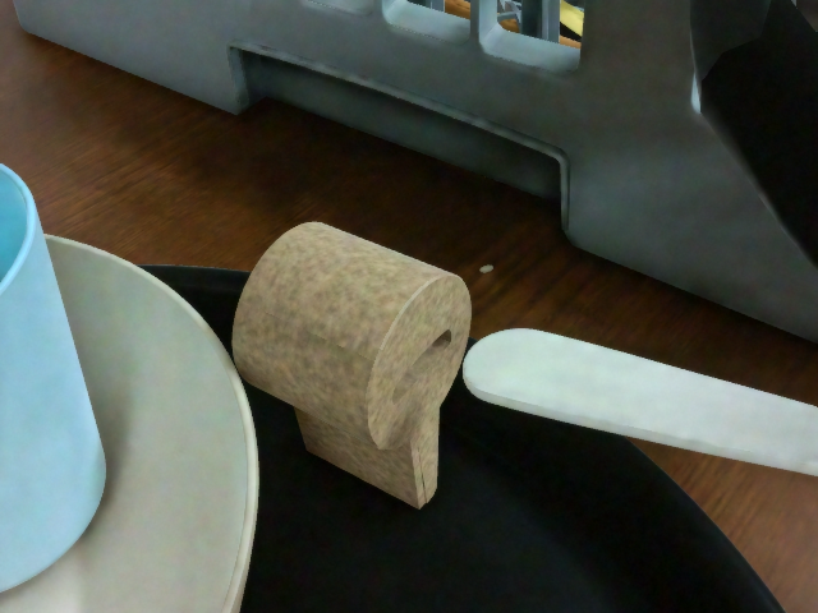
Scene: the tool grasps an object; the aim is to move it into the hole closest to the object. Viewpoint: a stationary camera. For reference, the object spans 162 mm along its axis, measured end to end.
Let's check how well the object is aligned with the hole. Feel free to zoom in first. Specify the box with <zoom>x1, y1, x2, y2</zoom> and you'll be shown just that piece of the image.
<zoom>310, 90, 800, 580</zoom>
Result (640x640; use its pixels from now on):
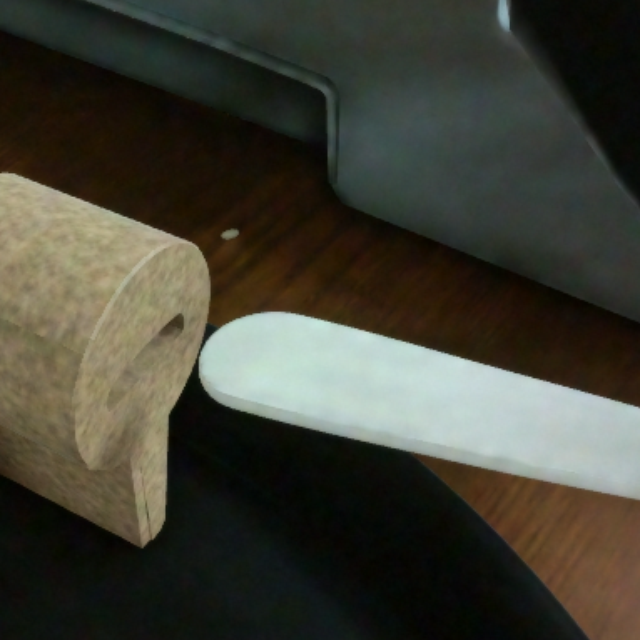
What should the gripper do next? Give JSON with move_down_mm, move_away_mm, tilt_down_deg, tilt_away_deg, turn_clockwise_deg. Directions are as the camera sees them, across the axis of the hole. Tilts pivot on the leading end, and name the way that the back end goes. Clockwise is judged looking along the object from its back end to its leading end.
{"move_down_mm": 6.6, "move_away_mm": 2.5, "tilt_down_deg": 6, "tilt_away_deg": 8, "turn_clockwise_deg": 0}
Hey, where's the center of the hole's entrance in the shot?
x=146, y=357
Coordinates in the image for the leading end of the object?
x=209, y=342
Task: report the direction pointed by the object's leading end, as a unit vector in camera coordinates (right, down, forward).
[-0.80, -0.21, 0.56]
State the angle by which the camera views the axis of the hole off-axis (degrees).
66
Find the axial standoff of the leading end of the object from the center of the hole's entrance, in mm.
10
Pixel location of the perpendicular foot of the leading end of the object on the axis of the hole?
x=199, y=381
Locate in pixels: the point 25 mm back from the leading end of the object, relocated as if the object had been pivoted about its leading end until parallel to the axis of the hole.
x=347, y=400
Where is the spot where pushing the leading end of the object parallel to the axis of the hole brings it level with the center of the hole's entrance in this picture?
x=156, y=319
